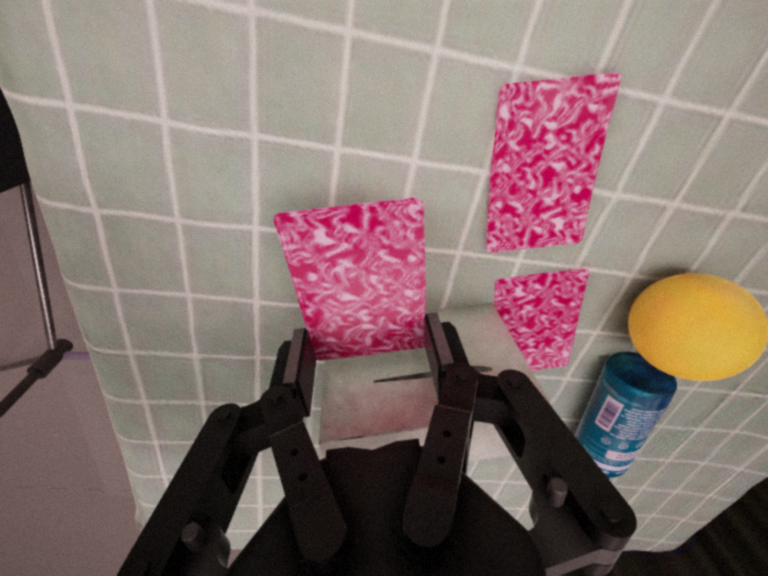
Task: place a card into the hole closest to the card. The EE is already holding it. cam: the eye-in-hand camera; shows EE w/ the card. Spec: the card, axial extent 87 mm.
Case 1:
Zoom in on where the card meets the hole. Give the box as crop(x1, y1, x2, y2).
crop(150, 80, 570, 500)
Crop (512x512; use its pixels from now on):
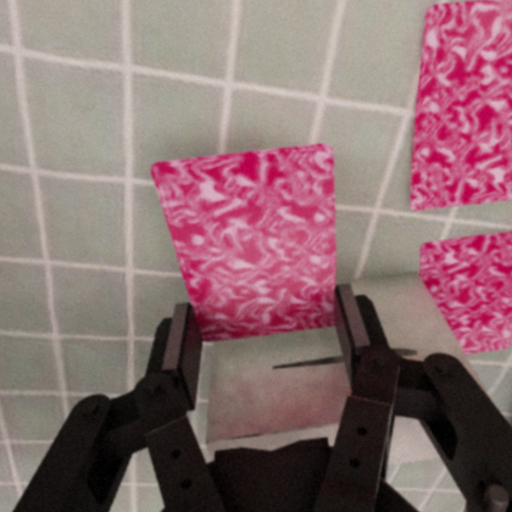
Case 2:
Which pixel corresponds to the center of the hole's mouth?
(344, 357)
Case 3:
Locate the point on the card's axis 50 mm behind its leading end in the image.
(256, 245)
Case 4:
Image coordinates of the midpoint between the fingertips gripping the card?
(266, 314)
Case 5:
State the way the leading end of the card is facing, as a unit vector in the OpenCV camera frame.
[0.07, 0.75, 0.65]
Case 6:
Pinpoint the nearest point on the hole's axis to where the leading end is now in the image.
(343, 338)
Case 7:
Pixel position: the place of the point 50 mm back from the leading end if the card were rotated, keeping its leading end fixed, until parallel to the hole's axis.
(254, 235)
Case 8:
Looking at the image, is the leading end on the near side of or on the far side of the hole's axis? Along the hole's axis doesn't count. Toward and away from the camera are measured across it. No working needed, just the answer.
far side
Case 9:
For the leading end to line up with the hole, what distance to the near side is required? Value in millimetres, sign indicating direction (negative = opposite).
+5.7
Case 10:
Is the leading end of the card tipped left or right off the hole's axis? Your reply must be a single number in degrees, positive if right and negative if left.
-1
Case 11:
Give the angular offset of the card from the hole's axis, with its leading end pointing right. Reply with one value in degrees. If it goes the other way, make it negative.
-1
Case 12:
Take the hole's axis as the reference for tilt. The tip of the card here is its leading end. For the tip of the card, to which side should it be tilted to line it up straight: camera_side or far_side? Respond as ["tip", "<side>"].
["tip", "camera_side"]
